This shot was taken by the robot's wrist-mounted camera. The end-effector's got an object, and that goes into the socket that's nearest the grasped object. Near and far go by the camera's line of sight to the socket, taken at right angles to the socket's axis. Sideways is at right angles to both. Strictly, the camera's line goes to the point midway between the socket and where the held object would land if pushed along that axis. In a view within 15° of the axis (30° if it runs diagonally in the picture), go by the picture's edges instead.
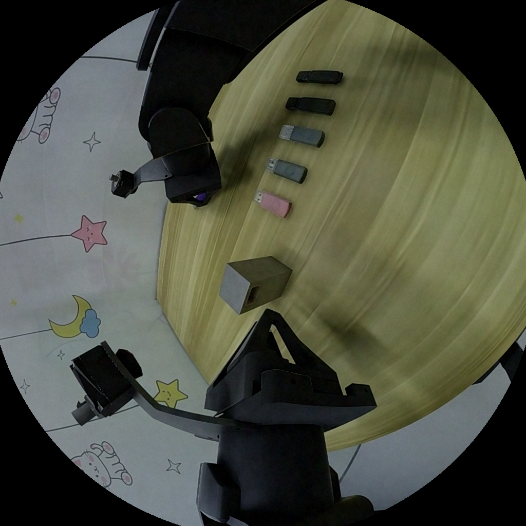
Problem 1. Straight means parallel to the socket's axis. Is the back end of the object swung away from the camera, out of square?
No

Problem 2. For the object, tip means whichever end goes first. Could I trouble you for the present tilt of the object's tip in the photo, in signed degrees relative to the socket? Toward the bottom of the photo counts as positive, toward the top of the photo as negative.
-15.4°

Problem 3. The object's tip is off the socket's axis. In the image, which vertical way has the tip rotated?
Up

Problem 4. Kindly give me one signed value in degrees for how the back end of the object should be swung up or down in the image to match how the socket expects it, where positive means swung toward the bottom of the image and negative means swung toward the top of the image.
-15.4°

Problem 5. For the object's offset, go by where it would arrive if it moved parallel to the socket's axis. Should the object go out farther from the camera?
No

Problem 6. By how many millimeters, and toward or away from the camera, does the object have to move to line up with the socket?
12.5 mm toward the camera.

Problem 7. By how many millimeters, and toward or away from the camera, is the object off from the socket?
12.5 mm away from the camera.

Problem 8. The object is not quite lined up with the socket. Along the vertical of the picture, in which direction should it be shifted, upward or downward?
Upward

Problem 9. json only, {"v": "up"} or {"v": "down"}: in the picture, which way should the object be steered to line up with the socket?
{"v": "up"}

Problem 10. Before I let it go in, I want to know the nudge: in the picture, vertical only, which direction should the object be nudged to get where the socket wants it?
Up
